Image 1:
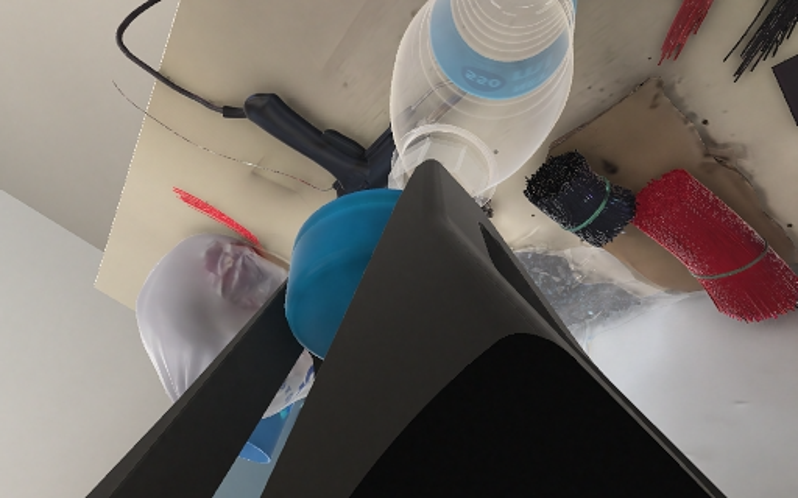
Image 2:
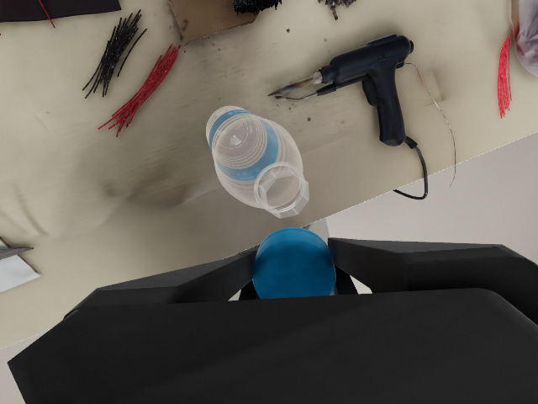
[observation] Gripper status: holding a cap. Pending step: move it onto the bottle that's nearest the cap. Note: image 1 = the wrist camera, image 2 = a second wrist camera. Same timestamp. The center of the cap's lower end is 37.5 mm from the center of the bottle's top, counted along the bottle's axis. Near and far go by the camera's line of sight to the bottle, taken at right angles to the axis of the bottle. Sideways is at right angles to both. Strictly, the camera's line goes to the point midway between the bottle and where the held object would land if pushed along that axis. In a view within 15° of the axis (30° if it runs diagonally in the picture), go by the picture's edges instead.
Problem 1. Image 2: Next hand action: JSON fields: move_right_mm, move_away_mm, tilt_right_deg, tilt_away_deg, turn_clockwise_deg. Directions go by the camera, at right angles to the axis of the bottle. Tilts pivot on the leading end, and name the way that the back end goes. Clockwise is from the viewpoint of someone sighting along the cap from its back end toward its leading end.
{"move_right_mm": 15.8, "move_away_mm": -7.5, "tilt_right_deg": 12, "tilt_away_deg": 18, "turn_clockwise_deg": 0}

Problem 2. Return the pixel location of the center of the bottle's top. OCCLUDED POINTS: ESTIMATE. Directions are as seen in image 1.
[432, 202]

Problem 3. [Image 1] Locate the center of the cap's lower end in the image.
[382, 259]

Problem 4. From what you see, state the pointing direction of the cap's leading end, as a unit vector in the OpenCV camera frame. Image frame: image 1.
[-0.06, -0.68, 0.73]

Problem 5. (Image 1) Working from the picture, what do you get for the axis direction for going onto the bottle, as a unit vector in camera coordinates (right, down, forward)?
[0.30, -0.71, 0.64]

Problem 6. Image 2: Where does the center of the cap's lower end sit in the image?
[293, 262]

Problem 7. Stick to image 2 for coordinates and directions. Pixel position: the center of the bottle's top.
[287, 196]

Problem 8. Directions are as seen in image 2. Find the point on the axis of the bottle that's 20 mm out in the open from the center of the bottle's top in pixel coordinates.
[300, 211]

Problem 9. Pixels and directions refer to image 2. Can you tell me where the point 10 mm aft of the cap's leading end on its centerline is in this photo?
[293, 274]

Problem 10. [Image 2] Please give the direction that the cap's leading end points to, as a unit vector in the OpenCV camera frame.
[0.08, -0.27, 0.96]

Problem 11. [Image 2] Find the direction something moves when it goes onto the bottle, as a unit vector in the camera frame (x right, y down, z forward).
[-0.26, -0.39, 0.88]

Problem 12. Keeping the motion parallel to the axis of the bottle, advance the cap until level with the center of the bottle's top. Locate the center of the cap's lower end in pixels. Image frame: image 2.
[270, 222]

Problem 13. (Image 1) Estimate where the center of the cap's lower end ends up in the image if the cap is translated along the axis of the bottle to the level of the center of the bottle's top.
[433, 146]

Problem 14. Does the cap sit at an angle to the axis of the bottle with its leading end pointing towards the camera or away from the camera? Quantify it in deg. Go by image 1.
Away, 10°

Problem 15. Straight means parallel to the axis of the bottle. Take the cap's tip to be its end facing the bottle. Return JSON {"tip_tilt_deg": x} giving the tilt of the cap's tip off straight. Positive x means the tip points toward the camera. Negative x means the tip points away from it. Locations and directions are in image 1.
{"tip_tilt_deg": -10}
